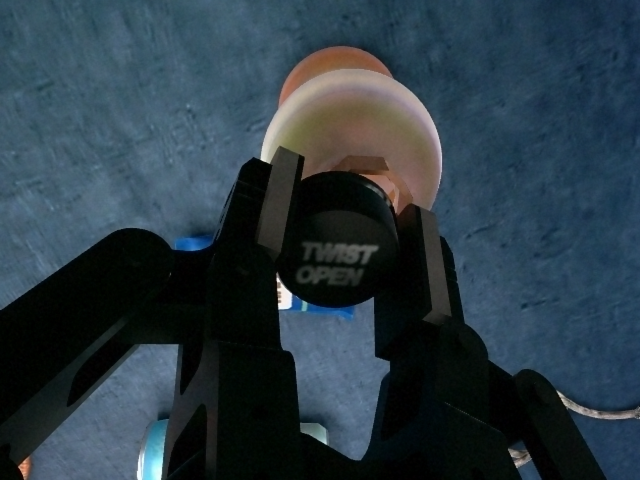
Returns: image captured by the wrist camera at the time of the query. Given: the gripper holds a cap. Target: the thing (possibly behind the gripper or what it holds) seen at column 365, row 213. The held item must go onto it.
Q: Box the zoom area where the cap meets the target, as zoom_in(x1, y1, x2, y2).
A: zoom_in(160, 80, 450, 370)
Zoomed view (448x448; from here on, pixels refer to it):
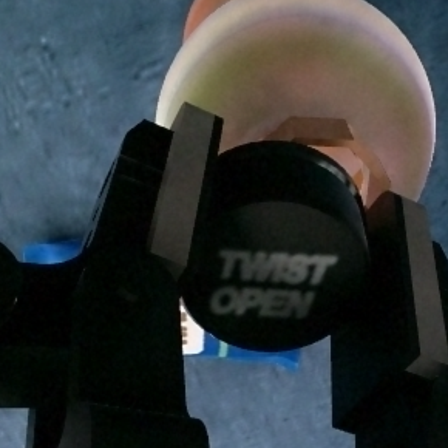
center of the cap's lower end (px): (270, 225)
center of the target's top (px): (318, 206)
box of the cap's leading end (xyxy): [176, 140, 364, 300]
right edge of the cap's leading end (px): (364, 209)
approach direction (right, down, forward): [-0.02, -0.42, 0.91]
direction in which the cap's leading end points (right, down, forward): [-0.02, -0.55, 0.83]
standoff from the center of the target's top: 0.75 cm
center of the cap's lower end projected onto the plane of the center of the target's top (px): (268, 209)
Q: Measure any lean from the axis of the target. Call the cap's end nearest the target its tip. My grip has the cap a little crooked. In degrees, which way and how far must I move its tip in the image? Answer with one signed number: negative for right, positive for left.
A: 1.6°
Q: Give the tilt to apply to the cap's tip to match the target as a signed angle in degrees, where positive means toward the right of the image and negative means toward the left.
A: -1.6°
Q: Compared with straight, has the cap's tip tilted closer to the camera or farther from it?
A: Closer to the camera.
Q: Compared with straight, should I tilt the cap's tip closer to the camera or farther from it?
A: Farther from the camera.
